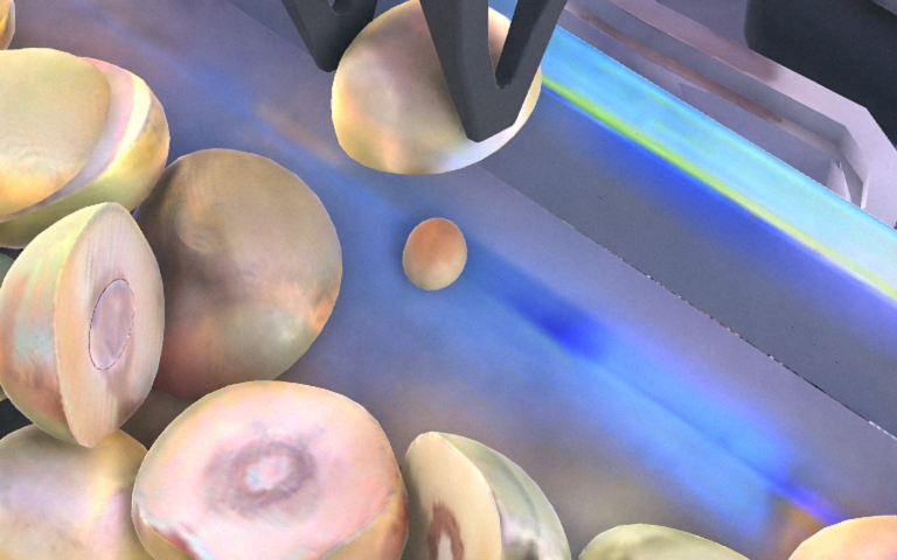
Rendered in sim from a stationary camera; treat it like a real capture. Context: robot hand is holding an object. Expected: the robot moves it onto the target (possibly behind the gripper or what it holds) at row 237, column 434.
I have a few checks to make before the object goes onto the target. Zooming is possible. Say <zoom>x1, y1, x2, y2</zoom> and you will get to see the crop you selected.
<zoom>190, 0, 570, 380</zoom>
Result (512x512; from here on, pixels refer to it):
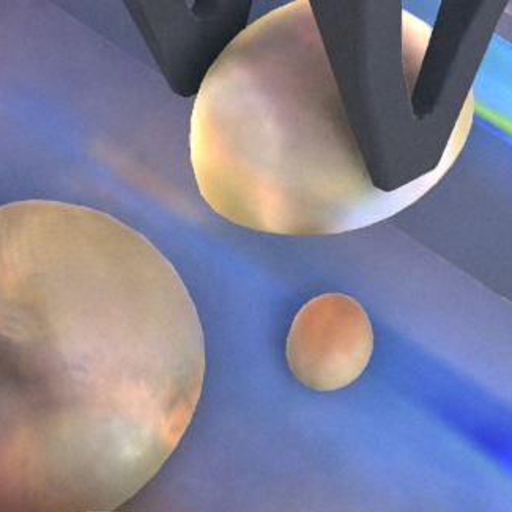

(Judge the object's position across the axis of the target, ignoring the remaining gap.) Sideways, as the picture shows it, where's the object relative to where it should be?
Too far right

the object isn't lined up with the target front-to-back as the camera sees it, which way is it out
back, away from the camera

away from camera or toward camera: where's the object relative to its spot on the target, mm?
away from camera, 4.9 mm

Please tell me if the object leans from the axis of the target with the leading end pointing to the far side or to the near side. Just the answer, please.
Near side
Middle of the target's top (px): (329, 319)
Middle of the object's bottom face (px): (333, 134)
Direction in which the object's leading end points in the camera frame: [0.24, 0.65, 0.72]
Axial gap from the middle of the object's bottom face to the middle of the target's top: 0.0523 m
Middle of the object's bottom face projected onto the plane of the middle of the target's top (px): (336, 300)
